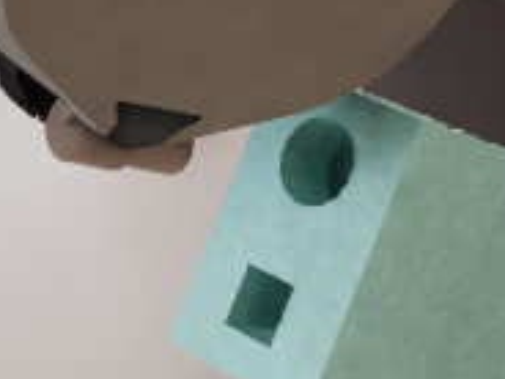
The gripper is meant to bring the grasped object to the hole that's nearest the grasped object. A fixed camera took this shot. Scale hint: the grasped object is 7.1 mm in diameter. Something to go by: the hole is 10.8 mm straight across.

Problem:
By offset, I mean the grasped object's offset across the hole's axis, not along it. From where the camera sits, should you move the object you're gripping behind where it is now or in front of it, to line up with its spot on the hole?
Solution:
In front
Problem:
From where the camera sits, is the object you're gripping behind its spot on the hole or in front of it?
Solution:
Behind
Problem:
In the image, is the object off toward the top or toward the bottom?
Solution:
Bottom
